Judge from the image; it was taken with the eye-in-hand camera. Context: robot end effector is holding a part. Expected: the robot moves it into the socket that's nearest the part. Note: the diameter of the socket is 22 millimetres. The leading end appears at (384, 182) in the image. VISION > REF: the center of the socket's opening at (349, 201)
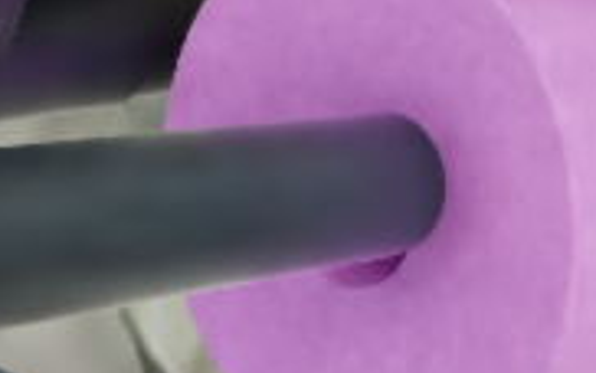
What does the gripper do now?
Tilt the part's tail end 9.2° further from the camera, pivoting on its leading end. Move the part 10 mm further from the camera. Then slide it straight in.
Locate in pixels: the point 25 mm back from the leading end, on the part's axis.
(258, 200)
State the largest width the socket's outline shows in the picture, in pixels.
177
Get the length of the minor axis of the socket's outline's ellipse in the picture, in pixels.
125
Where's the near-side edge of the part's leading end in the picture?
(444, 172)
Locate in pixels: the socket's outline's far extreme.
(289, 211)
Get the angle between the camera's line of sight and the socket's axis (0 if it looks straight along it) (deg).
45.0
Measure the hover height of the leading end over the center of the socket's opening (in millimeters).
4
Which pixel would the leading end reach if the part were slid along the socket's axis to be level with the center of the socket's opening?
(407, 178)
